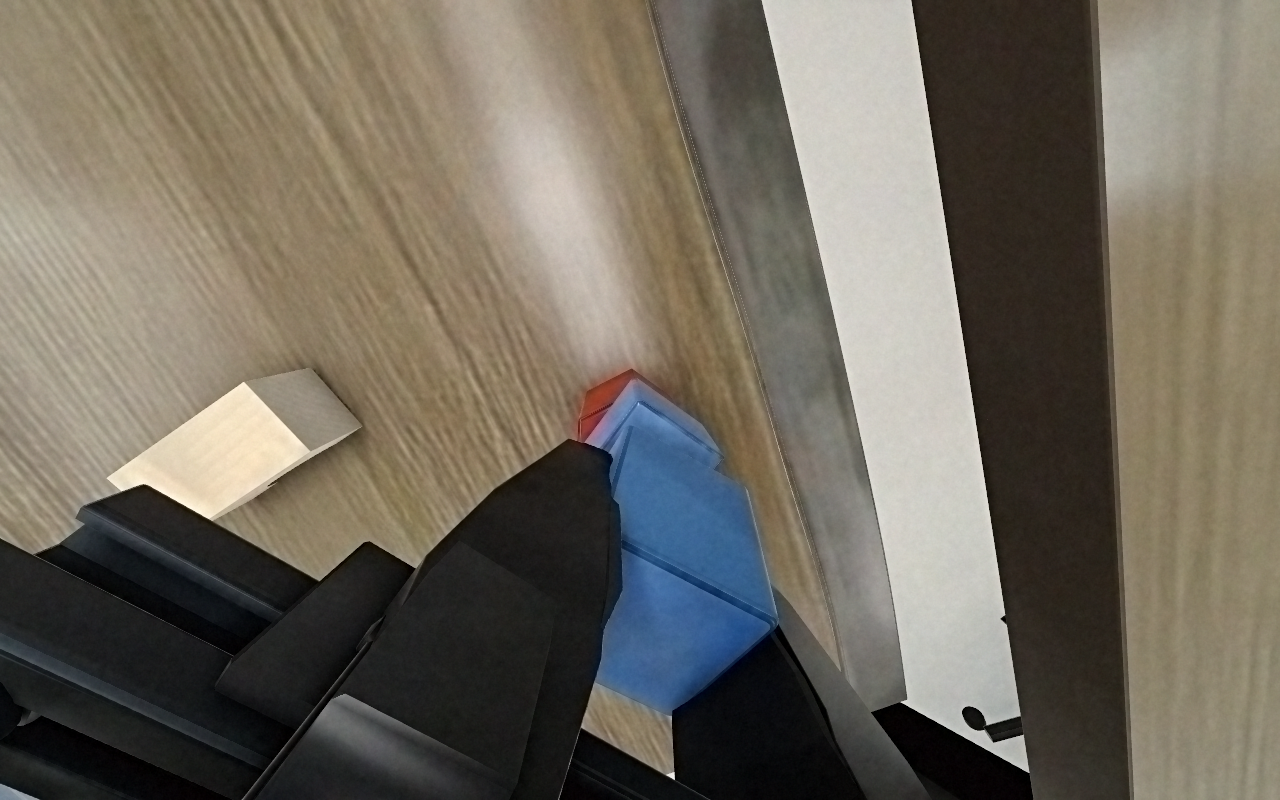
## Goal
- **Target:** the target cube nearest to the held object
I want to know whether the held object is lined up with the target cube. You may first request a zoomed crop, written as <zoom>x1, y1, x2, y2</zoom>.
<zoom>430, 290, 830, 690</zoom>
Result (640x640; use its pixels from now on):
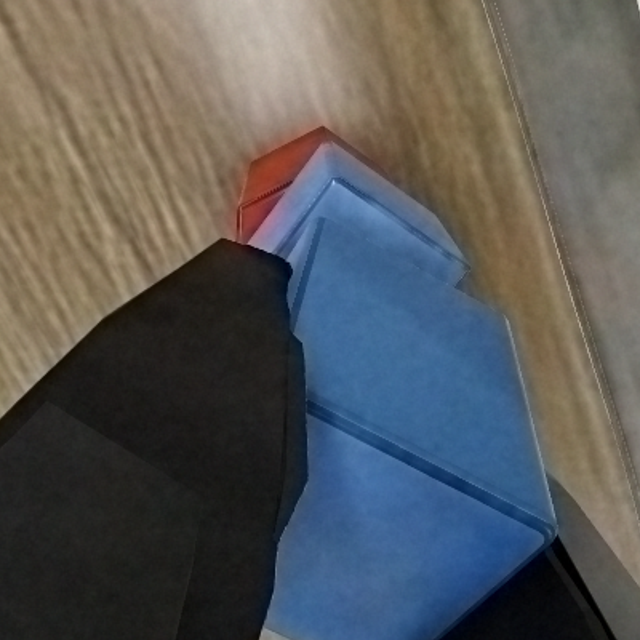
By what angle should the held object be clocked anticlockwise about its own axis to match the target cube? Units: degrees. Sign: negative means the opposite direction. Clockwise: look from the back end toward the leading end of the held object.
-7.4
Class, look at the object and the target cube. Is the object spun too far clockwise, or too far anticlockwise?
anticlockwise
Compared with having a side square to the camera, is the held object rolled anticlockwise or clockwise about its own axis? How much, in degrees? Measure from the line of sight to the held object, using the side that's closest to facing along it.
Clockwise, 24.5°
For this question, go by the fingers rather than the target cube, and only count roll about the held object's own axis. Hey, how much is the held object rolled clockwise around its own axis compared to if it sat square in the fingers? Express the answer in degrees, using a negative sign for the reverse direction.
-8.4
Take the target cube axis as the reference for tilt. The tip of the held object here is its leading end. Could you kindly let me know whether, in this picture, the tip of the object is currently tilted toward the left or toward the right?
The tip is tilted toward the right.
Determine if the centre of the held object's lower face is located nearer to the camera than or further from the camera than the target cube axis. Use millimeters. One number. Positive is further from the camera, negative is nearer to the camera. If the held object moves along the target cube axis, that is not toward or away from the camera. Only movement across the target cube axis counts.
0.3
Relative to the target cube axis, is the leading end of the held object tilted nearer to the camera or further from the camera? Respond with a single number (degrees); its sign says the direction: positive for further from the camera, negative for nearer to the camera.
-7.1
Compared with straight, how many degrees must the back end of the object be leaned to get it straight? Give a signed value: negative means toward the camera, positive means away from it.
-7.1°
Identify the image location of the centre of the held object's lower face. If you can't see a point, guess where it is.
(359, 345)
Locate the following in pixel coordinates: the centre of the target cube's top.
(349, 294)
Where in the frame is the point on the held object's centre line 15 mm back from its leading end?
(348, 431)
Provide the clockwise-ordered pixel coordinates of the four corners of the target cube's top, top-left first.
(334, 170), (474, 269), (362, 405), (222, 318)
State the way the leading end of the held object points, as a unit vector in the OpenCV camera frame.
[0.11, -0.39, 0.91]
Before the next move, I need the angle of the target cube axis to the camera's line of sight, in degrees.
25.8°
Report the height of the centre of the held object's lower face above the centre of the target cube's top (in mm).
15.5 mm
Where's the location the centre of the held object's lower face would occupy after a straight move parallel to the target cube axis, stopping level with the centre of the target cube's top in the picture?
(349, 295)
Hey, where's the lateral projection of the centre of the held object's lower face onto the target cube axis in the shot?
(359, 343)
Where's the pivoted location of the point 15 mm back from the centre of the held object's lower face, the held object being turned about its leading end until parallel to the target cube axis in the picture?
(373, 415)
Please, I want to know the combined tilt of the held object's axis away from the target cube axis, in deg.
13.8°
